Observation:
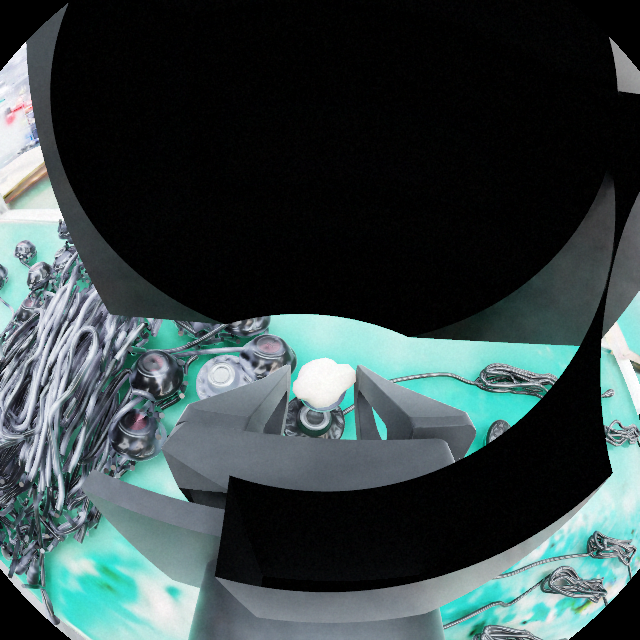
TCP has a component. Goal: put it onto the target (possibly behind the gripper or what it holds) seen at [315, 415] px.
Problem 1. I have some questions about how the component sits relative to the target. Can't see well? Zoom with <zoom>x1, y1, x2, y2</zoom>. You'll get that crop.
<zoom>260, 360, 380, 480</zoom>
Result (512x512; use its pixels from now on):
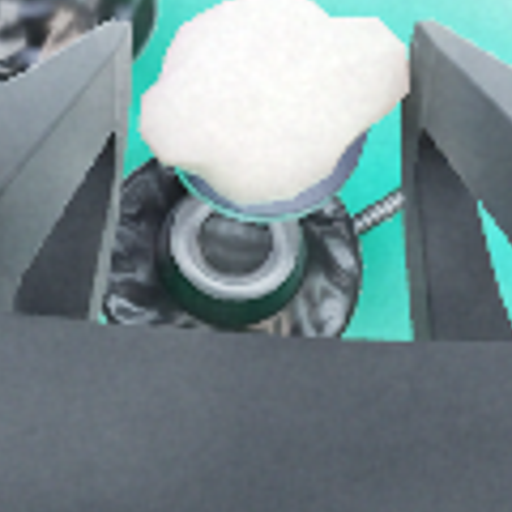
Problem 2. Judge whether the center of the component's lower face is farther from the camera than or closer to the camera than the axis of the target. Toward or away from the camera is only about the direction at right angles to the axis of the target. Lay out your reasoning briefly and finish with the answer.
Bottom at (265, 122), target at (235, 238)
Gap along the axis ≈ 27.0 mm
Pushed straight on, it lands at (243, 195)
Its miss has a component of 43.4 px farther from the camera
Scale that way ≈ 6.59 px/mm
Offset = 43.4 / 6.59 = 6.6 mm
=> Farther
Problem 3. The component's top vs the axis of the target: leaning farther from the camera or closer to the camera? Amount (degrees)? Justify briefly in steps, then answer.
Bottom at (265, 122)
10 mm back along its center line: (267, 106)
If it were straight, that would be at (274, 88)
The difference has a component of 18.6 px closer to the camera
At about 7.86 px/mm, that's 18.6 / 7.86 = 2.4 mm
Its top leans asin(2.4 / 10) = 14° that way, so its bottom points farther from the camera
=> Closer, 14°
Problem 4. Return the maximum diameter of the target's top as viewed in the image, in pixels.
133 px
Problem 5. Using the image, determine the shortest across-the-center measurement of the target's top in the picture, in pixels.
123 px
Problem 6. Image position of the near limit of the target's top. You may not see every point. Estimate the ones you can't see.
(217, 298)
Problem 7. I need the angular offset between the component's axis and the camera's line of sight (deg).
10°
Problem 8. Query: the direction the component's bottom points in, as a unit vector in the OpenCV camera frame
[-0.02, 0.41, 0.91]
